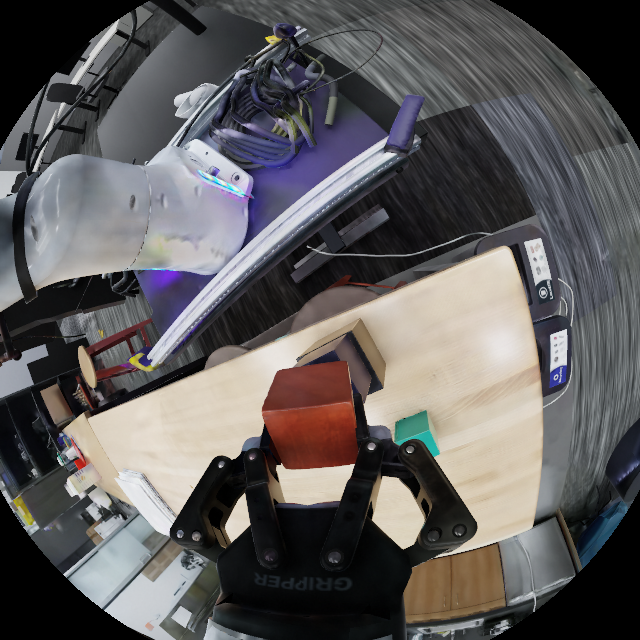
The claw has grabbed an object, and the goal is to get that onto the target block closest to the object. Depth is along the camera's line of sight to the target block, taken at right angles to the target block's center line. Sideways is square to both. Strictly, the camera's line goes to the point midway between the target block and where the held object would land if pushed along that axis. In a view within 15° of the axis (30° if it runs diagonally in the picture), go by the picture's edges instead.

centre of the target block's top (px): (323, 389)
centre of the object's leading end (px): (318, 394)
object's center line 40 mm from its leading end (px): (315, 430)
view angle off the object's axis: 34.3°
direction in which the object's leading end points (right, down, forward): [0.04, -0.29, 0.95]
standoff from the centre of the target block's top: 14.6 mm
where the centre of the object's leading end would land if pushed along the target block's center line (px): (323, 385)
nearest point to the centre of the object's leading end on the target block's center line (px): (318, 398)
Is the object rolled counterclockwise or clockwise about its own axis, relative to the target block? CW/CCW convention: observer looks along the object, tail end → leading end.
clockwise
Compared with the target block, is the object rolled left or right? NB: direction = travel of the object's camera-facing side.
right
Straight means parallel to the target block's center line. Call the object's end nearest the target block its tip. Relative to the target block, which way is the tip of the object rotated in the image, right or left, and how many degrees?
Left, 15.3 degrees
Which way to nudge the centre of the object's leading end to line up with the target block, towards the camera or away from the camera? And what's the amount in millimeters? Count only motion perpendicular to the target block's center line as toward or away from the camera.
away, 3.1 mm
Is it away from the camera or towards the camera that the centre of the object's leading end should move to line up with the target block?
away
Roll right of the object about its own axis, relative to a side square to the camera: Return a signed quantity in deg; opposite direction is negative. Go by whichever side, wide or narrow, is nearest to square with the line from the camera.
-15.3
